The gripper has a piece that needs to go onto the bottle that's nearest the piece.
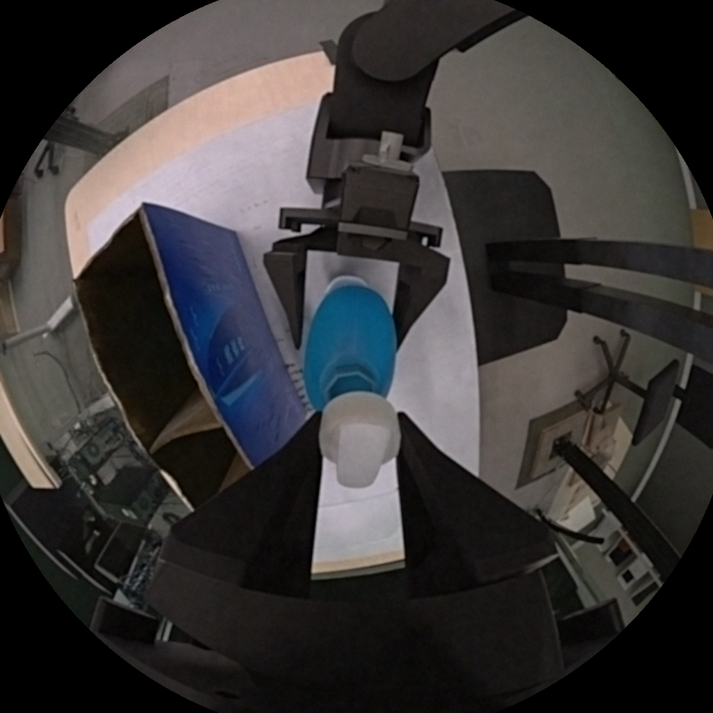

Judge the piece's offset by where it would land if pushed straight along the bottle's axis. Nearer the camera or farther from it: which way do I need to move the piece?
Nearer the camera.
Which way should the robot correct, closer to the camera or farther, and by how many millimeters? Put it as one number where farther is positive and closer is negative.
-2.9 mm
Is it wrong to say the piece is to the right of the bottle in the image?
No
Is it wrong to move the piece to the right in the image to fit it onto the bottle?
Yes
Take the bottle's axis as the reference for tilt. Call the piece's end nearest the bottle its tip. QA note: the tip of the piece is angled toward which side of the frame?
Right
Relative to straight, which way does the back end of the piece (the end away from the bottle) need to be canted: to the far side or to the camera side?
Camera side
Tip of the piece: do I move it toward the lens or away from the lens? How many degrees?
Away from the lens, 12°
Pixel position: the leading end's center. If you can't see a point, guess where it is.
[359, 420]
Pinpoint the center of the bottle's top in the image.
[351, 396]
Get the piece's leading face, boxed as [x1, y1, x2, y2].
[322, 391, 397, 444]
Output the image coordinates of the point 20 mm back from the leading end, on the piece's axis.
[359, 458]
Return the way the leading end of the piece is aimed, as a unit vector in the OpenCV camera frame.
[0.01, -0.52, 0.86]
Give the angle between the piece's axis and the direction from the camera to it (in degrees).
45°
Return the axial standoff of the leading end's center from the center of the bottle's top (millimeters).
16.5 mm
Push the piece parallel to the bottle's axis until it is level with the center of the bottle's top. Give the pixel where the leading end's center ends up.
[357, 401]
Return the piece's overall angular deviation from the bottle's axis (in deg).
13°
